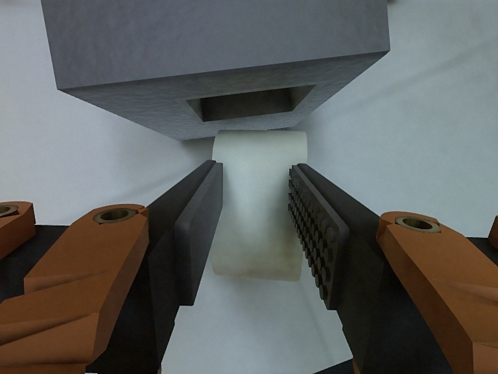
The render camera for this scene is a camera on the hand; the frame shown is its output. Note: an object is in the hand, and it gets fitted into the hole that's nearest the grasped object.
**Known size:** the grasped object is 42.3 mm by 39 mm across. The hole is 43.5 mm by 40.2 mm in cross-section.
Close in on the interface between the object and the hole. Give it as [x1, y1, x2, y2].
[90, 20, 380, 310]
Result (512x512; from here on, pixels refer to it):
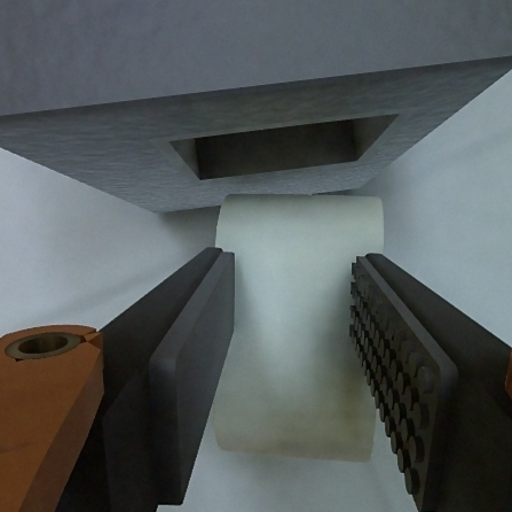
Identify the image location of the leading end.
(303, 195)
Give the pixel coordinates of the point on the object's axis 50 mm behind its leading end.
(298, 366)
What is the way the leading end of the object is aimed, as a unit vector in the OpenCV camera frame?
[0.03, -1.00, -0.09]
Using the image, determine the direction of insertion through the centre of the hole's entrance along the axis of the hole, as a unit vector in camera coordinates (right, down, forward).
[-0.13, -0.99, -0.08]
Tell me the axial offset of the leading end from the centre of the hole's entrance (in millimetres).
6.8 mm
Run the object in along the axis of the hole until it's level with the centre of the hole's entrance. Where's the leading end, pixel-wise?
(301, 171)
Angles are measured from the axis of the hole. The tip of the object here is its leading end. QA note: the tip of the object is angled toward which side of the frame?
Right
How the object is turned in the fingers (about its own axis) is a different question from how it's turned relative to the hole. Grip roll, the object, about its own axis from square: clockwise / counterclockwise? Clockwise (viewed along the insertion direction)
counterclockwise
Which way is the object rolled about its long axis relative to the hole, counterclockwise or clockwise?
counterclockwise
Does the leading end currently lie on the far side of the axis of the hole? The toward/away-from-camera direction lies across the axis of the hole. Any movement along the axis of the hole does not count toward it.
yes
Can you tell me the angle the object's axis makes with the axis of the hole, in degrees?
9 deg
